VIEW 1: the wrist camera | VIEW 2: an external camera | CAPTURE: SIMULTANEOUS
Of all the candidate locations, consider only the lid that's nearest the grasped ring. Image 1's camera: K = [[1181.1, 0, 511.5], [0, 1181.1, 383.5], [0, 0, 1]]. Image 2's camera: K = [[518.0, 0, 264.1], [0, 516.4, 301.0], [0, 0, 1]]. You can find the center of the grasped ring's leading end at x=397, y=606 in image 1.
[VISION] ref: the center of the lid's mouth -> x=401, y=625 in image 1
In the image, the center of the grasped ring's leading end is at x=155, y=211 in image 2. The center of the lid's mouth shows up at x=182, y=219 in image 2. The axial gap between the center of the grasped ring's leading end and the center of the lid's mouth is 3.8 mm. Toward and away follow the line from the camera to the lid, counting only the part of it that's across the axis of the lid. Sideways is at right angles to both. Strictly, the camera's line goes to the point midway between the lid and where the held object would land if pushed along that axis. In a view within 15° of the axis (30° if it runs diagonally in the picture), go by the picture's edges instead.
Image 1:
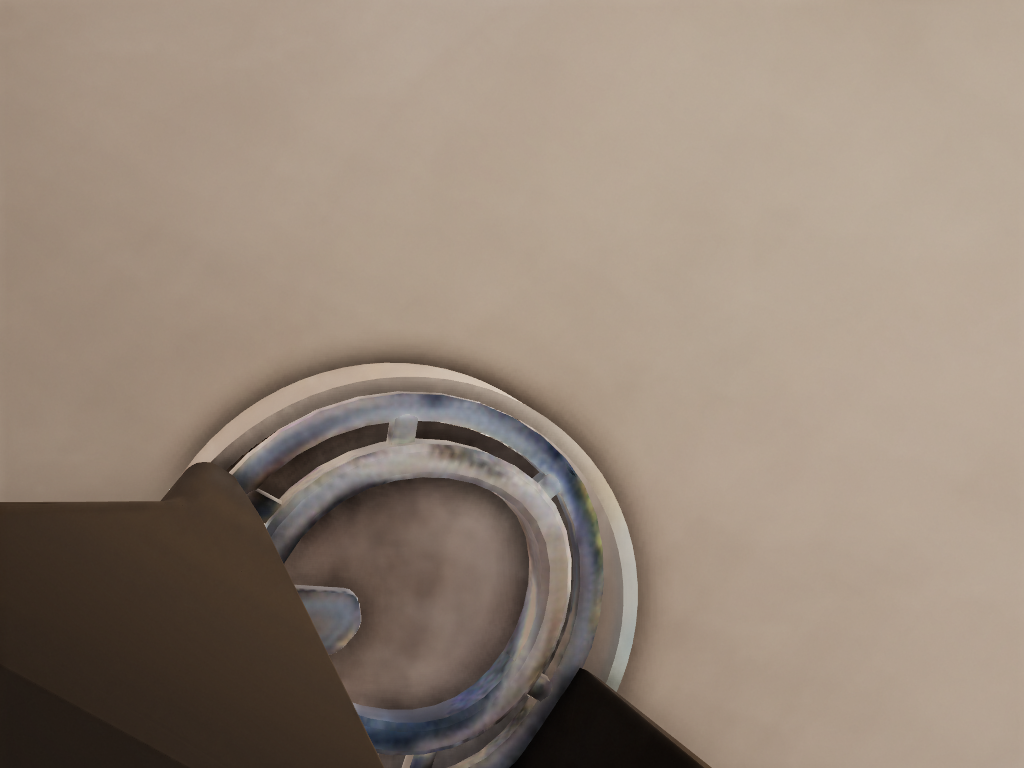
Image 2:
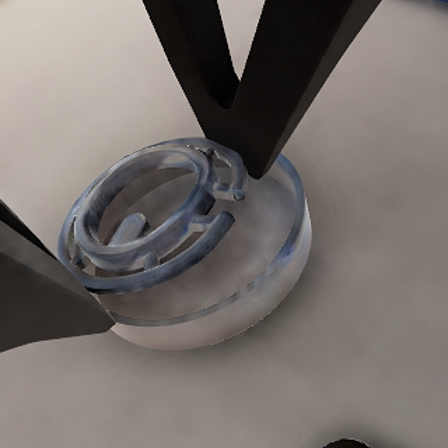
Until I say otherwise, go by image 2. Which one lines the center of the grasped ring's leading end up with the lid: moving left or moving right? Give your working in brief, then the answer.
Leading end at x=155, y=211, lid at x=182, y=219
Gap along the axis ≈ 3.8 mm
Pushed straight in, it lands at x=164, y=224
Its miss has a component of 17.8 px left
Scale that way ≈ 5.25 px/mm
Offset = 17.8 / 5.25 = 3.4 mm
Final answer: right

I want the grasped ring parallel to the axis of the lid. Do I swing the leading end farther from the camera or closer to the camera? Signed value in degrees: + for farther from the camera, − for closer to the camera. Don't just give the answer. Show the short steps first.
If it were straight, the grasped ring would be seen about 51° from end-on
It's seen about 57° from end-on
Its tail end leans 57 - 51 = 6° farther from the camera, so its leading end points closer to the camera
Final answer: +6
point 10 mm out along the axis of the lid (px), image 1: x=422, y=670
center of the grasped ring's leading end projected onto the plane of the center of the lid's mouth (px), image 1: x=390, y=591
